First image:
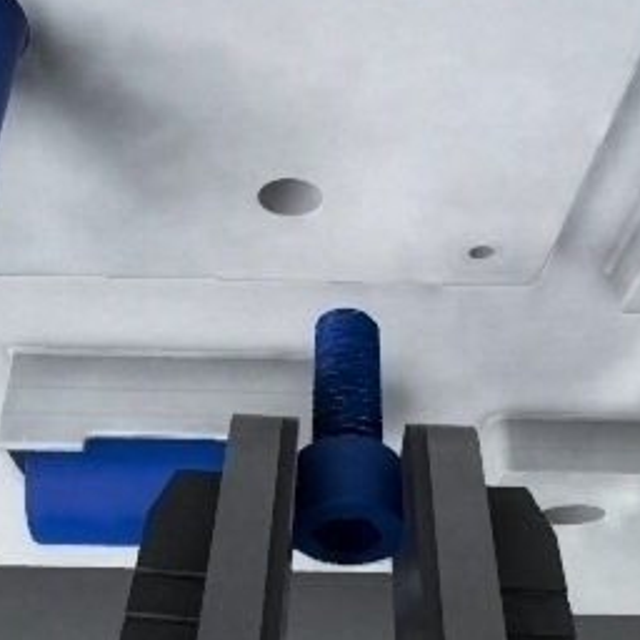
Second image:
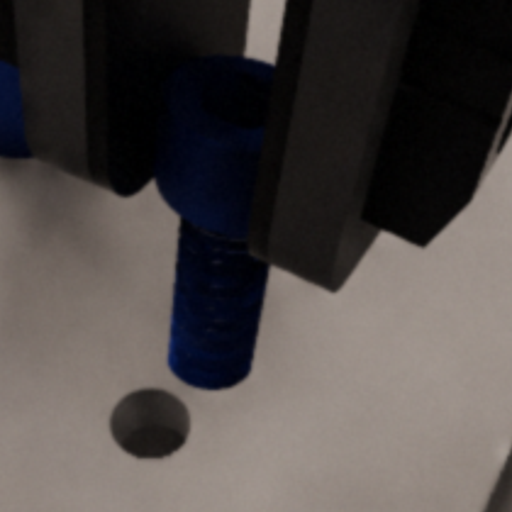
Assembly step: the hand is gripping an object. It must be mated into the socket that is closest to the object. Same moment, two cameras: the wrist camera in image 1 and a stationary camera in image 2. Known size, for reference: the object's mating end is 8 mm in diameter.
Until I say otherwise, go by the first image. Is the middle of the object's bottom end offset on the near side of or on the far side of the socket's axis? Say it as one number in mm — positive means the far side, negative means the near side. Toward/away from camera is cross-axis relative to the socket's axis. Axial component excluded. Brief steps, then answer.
The first image: leading end at (347, 328), socket at (290, 198)
The second image: leading end at (209, 362), socket at (150, 423)
Let g be the gap along the axis, d the offset away from the first image's camera, and s the offset to the right in the first image
s ≈ 7.5 mm
In the first image it looks 16.1 mm out along the axis: 0.82 g + 0.58 d - 0.02 s = 16.1
In the second image it looks 5.3 mm out along the axis: 0.45 g - 0.74 d - 0.5 s = 5.3
Solving: g = 19.9 mm, d = -0.1 mm
Answer: -0.1
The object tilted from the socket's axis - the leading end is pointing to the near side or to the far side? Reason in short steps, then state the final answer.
If it were straight, the object would be seen about 63° from end-on
It's seen about 48° from end-on
Its tail end leans 63 - 48 = 15° to the near side, so its leading end points to the far side
Answer: far side
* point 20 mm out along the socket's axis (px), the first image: (287, 328)
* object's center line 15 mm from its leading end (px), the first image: (347, 428)
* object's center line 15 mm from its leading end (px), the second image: (226, 239)
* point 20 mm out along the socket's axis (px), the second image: (139, 330)
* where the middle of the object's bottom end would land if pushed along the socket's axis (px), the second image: (210, 449)
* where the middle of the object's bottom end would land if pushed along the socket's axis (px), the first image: (345, 198)
